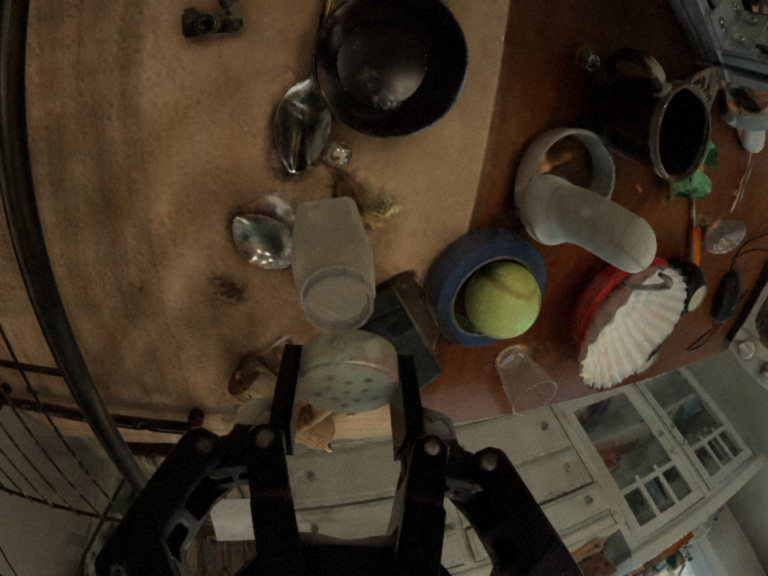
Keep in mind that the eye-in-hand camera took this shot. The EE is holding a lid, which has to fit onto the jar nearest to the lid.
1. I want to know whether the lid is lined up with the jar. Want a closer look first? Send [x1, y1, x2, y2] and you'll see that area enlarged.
[210, 220, 430, 440]
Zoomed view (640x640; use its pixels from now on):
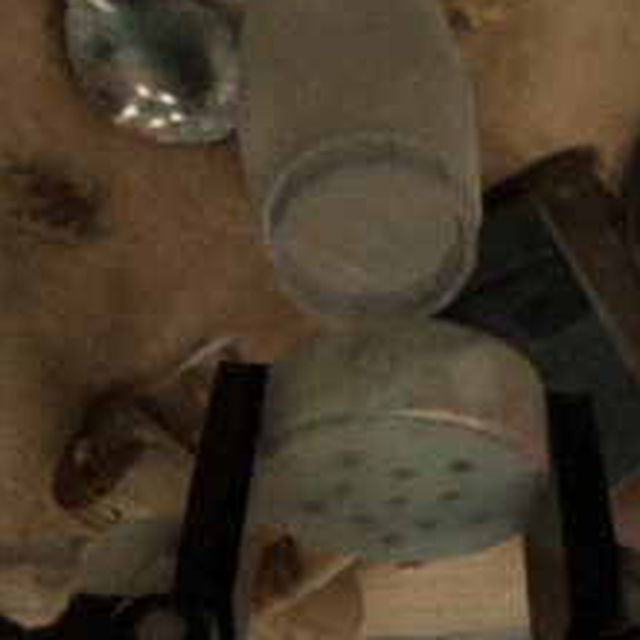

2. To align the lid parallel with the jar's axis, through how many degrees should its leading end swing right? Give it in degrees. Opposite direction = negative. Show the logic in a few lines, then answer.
Leading end at [399, 403]
10 mm back along its center line: [398, 462]
If it were straight, that would be at [408, 454]
The difference has a component of 10.9 px left
At about 7.41 px/mm, that's 10.9 / 7.41 = 1.5 mm
Its rear end leans asin(1.5 / 10) = 9° that way, so its leading end points right
Final answer: -9

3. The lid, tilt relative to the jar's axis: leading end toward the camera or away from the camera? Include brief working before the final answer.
Leading end at [399, 403]
10 mm back along its center line: [398, 462]
If it were straight, that would be at [408, 454]
The difference has a component of 8.1 px away from the camera
At about 5.02 px/mm, that's 8.1 / 5.02 = 1.6 mm
Its rear end leans asin(1.6 / 10) = 9° that way, so its leading end points toward the camera
Final answer: toward

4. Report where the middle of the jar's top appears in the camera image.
[375, 253]

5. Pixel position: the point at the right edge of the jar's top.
[478, 238]

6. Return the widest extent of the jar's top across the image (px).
207

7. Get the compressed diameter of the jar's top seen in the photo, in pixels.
168

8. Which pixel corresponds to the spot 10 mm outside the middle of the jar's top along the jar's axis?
[380, 289]

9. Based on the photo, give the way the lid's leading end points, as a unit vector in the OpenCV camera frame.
[-0.05, -0.68, 0.73]

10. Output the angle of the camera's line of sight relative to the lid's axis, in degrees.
54

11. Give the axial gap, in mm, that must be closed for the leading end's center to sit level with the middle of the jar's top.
36.5 mm

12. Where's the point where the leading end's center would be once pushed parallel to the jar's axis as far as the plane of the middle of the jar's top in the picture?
[376, 253]
